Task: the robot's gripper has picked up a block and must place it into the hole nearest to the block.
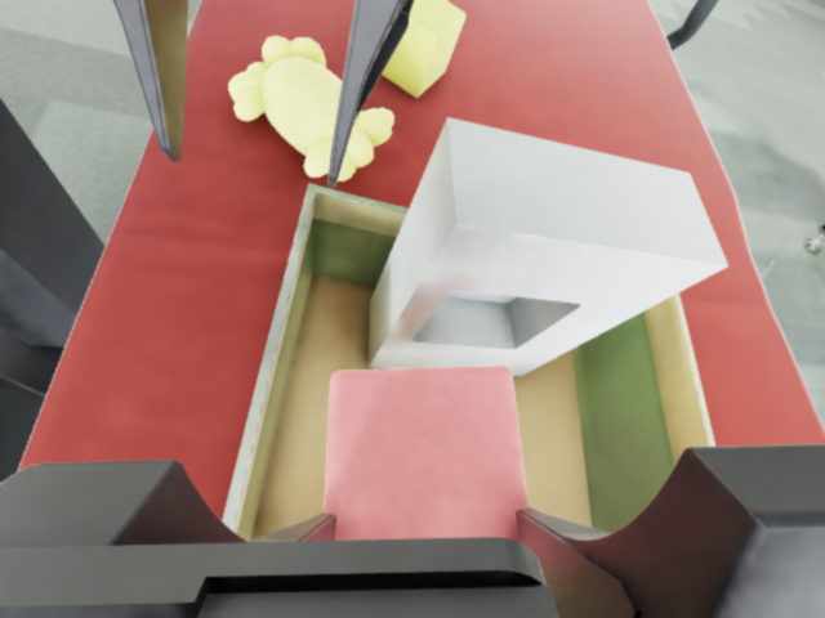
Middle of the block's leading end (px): (420, 383)
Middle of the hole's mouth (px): (488, 324)
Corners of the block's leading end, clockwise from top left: (331, 368), (511, 363), (484, 394), (356, 397)
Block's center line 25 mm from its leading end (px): (422, 448)
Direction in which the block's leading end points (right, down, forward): [-0.03, -0.93, 0.37]
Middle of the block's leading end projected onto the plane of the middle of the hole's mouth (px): (417, 307)
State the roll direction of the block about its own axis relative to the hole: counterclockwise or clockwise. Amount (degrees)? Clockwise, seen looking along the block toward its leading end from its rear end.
17° counterclockwise
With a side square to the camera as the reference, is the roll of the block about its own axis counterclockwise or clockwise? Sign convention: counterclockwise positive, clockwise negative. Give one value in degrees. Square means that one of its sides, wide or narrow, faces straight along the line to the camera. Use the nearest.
-1
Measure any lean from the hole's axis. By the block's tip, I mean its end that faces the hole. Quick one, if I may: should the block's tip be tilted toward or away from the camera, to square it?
Away
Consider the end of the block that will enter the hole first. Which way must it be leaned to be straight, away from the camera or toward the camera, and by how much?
Away from the camera, 3°
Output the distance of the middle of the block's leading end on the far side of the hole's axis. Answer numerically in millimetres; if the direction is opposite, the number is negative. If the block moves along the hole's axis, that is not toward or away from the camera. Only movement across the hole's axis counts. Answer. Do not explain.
-26.8
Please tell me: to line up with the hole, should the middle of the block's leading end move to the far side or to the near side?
Far side
